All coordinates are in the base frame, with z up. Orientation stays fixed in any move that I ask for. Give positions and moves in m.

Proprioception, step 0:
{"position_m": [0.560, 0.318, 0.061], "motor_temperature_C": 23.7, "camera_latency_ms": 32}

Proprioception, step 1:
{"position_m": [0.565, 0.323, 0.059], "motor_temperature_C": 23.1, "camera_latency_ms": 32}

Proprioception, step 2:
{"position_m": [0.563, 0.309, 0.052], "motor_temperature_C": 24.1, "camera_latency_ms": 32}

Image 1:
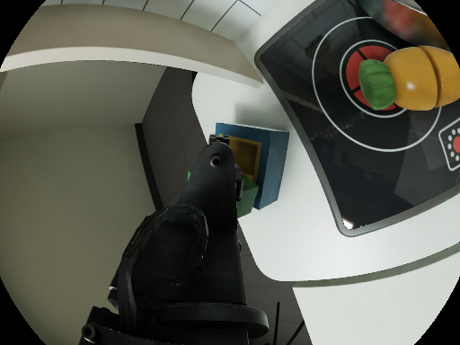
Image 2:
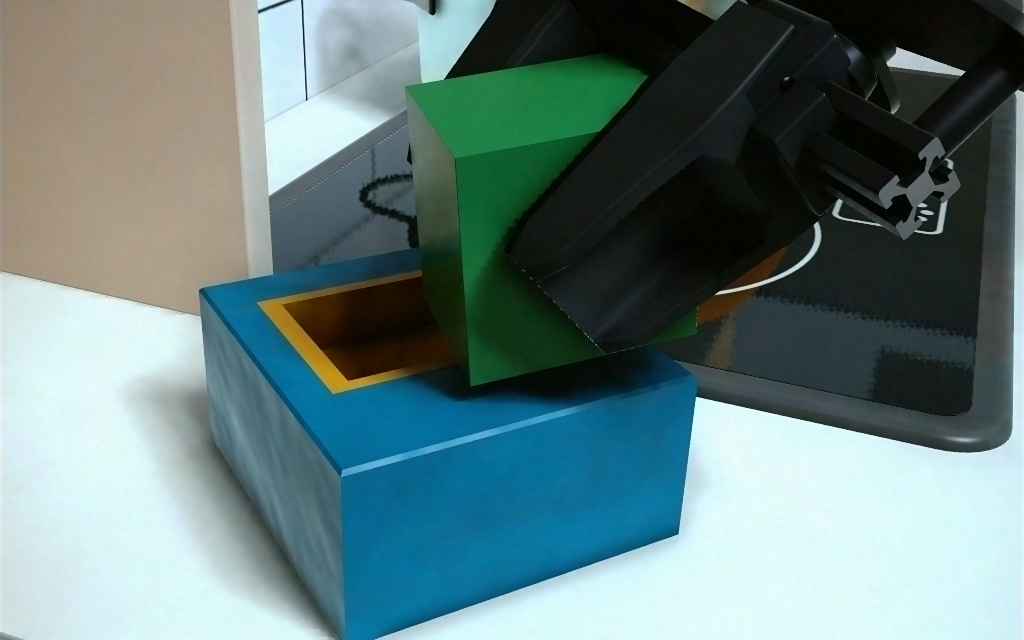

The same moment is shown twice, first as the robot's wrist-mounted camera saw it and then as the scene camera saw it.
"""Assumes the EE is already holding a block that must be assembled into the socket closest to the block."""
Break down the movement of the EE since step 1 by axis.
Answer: [-0.002, -0.014, -0.007]
